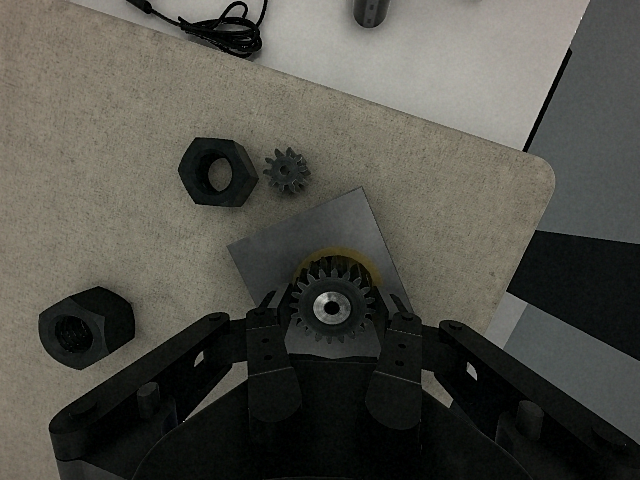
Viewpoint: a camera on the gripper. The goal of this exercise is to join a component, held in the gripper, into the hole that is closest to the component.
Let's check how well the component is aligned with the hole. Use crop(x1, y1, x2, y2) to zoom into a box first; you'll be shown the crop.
crop(250, 200, 430, 380)
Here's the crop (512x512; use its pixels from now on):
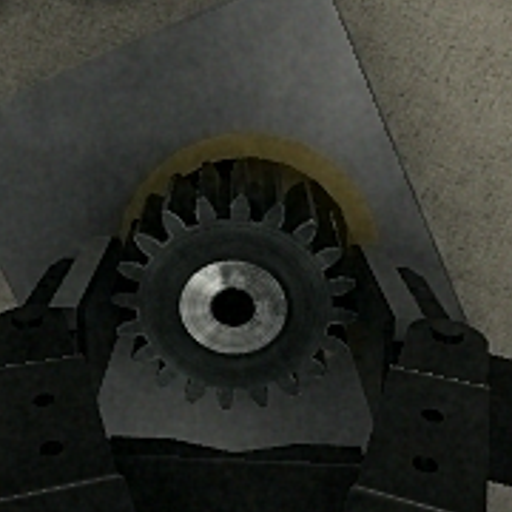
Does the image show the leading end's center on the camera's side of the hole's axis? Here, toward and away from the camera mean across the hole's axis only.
yes
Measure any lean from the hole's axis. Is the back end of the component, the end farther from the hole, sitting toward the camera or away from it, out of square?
Away from it
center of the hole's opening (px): [247, 261]
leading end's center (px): [234, 259]
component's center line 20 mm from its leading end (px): [233, 307]
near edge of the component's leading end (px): [234, 157]
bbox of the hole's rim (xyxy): [141, 157, 355, 361]
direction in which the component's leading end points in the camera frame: [0.06, -0.29, 0.95]
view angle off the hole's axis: 21 degrees
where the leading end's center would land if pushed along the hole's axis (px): [234, 252]
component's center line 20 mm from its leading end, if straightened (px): [232, 295]
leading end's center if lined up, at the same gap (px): [247, 269]
